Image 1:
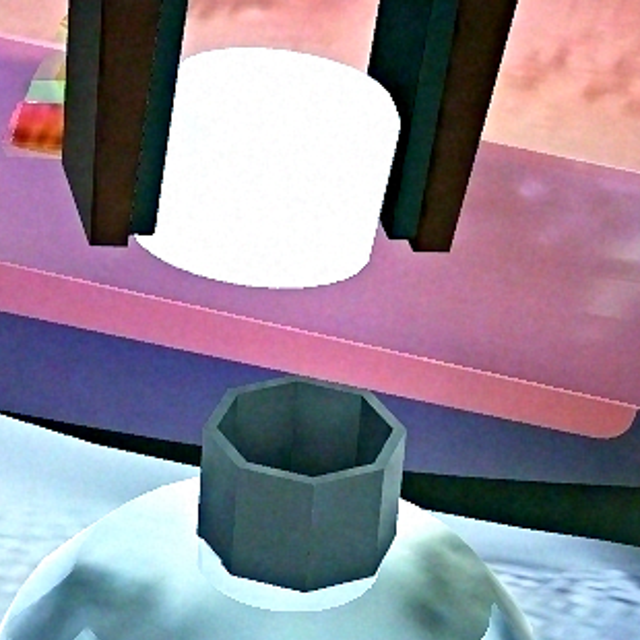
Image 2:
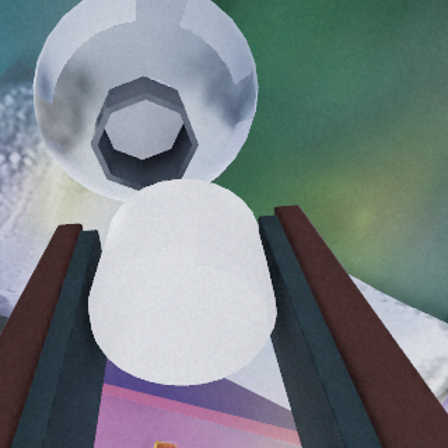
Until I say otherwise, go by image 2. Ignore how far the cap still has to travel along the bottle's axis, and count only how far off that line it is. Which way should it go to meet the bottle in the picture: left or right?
Left
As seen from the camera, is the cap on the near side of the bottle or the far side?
far
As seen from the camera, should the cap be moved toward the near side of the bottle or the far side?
near
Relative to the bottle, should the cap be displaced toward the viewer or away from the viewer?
Toward the viewer
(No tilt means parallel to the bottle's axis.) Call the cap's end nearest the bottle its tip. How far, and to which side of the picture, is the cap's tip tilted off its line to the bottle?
5° to the right
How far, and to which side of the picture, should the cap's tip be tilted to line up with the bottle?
5° to the left
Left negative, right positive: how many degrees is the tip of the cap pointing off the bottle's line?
5°
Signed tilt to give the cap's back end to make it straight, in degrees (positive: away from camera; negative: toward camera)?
-5°
